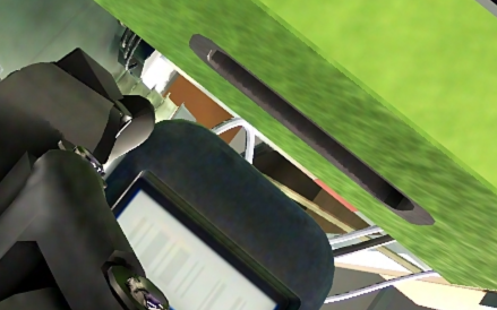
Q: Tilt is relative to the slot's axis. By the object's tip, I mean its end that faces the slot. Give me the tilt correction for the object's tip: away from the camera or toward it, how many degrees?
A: Toward the camera, 5°

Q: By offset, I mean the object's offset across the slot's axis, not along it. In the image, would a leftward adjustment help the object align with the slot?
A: No

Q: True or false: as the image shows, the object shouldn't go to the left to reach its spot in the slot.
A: True

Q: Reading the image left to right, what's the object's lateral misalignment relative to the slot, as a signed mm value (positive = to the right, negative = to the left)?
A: -2.4 mm

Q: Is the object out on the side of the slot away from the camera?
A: No
